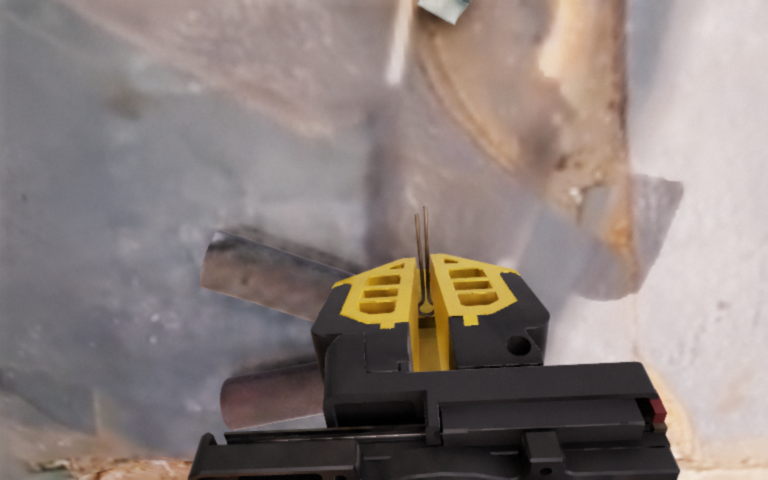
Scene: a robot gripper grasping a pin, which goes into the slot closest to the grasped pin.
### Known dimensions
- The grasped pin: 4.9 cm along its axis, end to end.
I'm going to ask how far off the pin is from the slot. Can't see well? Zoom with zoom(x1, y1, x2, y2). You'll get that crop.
zoom(360, 260, 460, 360)
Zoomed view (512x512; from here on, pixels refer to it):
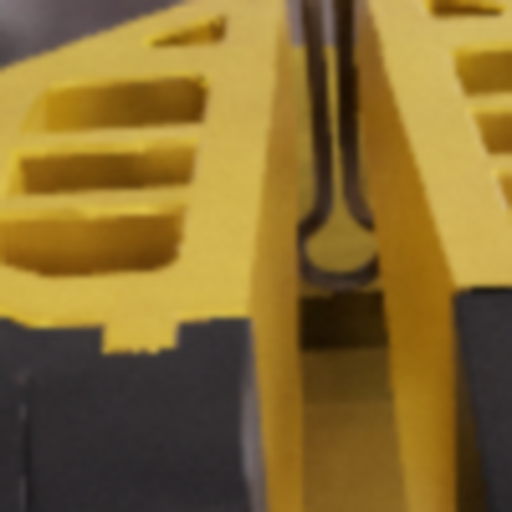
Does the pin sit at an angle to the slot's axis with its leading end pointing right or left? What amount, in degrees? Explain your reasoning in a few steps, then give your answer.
Leading end at (344, 289)
20 mm back along its center line: (331, 77)
If it were straight, that would be at (333, 105)
The difference has a component of 1.2 px left
At about 13.98 px/mm, that's 1.2 / 13.98 = 0.1 mm
Its tail end leans asin(0.1 / 20) = 0° that way
Answer: 0°
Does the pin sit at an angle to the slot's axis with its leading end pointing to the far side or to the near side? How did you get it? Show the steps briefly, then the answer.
Leading end at (344, 289)
20 mm back along its center line: (331, 77)
If it were straight, that would be at (333, 105)
The difference has a component of 30.6 px to the far side
At about 9.97 px/mm, that's 30.6 / 9.97 = 3.1 mm
Its tail end leans asin(3.1 / 20) = 9° that way, so its leading end points to the near side
Answer: Near side
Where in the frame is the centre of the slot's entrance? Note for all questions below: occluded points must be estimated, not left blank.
(368, 318)
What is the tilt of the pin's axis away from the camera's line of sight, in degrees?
49°
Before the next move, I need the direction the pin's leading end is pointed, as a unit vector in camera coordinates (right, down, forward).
[0.09, 0.84, 0.54]
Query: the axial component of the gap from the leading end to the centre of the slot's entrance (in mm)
3.0 mm
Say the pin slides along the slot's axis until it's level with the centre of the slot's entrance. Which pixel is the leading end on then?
(345, 315)
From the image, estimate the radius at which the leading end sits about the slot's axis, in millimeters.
1.8 mm
